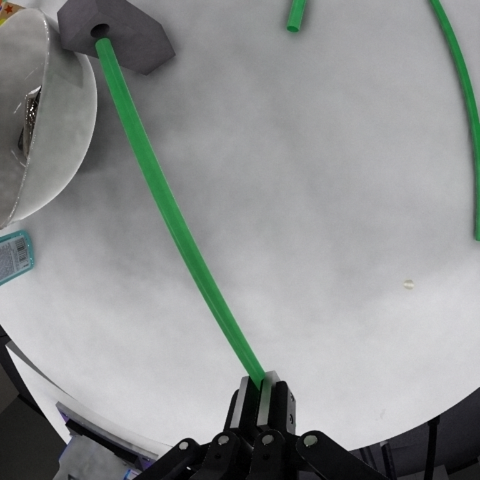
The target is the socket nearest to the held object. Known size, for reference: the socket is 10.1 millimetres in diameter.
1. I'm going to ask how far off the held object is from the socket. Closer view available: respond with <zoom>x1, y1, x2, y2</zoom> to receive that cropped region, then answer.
<zoom>40, 0, 140, 100</zoom>
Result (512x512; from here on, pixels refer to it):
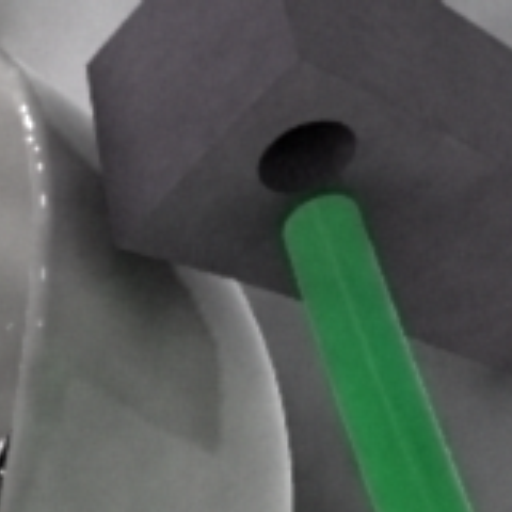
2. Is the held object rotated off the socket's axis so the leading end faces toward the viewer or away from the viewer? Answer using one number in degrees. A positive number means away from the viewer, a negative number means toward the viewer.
2
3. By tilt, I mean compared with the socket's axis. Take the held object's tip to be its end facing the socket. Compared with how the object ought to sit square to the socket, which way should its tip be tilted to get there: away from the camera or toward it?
Toward it
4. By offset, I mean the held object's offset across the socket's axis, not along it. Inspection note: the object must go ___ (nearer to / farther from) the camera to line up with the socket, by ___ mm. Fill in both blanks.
Nearer to, 8.6 mm
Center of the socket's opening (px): [307, 157]
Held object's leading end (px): [320, 222]
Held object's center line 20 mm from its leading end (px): [364, 347]
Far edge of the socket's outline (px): [316, 188]
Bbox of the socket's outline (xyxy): [257, 120, 356, 193]
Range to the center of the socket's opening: 14.4 cm
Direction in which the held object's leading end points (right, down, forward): [-0.42, -0.89, -0.17]
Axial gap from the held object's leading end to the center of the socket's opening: 2.1 mm
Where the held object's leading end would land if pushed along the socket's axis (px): [317, 210]
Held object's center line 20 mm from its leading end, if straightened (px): [363, 351]
